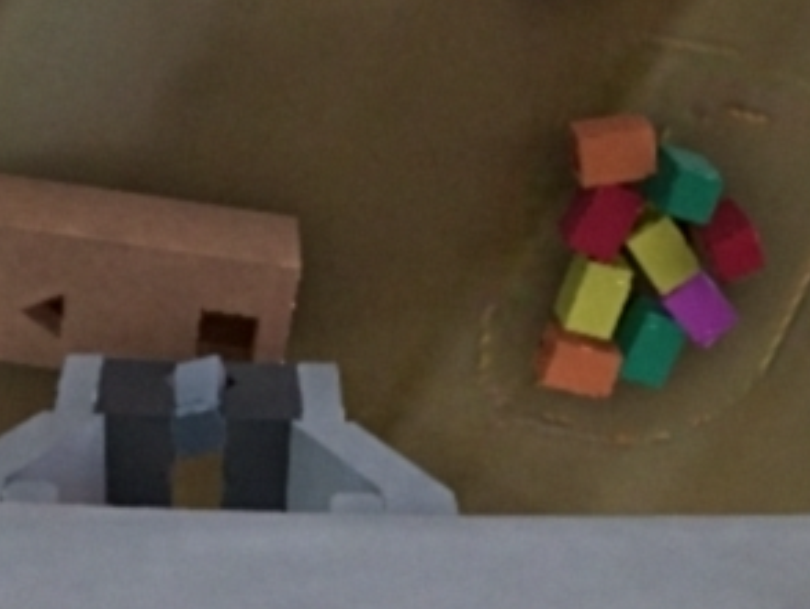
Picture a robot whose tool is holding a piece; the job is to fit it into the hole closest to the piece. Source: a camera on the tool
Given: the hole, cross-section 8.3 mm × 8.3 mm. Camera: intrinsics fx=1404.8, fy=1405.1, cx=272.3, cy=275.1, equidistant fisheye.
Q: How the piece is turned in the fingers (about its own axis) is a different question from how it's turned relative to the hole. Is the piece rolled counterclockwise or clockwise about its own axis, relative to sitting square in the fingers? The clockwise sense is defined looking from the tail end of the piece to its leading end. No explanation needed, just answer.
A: counterclockwise
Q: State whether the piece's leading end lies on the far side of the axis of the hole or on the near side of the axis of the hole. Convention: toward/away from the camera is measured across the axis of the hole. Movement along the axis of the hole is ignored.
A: far side
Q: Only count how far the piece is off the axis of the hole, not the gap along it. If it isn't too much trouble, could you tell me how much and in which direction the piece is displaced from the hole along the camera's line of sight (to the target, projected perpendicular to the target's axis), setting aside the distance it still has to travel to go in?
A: 3.1 mm away from the camera
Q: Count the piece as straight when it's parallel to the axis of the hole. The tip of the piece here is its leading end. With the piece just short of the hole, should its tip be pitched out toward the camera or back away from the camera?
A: Back away from the camera
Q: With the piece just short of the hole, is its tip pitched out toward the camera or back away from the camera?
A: Out toward the camera
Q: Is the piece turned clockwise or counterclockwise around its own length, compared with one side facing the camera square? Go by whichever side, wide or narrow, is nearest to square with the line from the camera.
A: counterclockwise
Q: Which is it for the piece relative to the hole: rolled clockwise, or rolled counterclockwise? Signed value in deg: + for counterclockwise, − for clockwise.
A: +26
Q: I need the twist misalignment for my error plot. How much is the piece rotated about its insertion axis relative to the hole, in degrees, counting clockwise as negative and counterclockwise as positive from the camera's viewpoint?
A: 26°
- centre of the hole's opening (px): (226, 340)
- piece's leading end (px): (200, 382)
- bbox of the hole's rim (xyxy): [193, 309, 260, 370]
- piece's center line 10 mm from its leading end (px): (198, 427)
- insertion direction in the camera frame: [-0.02, -0.40, 0.92]
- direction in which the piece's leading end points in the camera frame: [-0.01, -0.53, 0.85]
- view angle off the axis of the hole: 26°
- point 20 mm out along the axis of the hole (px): (224, 409)
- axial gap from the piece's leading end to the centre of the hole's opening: 7.1 mm
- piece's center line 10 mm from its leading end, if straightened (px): (198, 418)
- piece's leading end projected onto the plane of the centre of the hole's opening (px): (201, 358)
